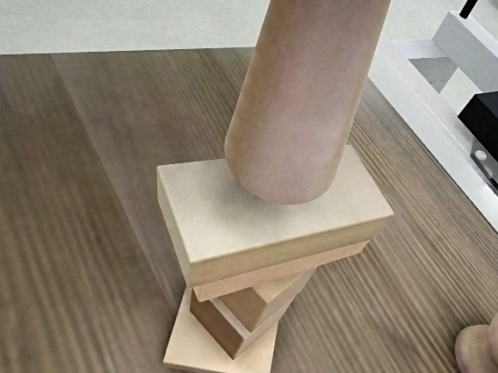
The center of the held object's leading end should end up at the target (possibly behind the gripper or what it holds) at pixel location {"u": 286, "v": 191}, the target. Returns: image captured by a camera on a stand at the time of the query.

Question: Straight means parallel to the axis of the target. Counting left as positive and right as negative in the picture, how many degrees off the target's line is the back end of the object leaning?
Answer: 4°
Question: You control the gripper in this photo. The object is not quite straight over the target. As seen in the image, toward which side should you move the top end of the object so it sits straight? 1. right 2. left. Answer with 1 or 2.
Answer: 1
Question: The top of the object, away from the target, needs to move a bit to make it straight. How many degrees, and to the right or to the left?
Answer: 4° to the right
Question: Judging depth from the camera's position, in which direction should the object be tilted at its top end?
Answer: Away from the camera's position
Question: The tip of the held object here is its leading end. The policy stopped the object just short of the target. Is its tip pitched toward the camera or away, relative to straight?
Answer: Its tip is pitched away from the camera.
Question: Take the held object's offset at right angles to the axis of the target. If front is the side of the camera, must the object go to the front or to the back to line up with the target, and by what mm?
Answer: To the back, 11 mm.
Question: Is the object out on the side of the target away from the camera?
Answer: No
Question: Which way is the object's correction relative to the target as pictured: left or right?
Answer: Right
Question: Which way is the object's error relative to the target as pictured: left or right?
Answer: Left
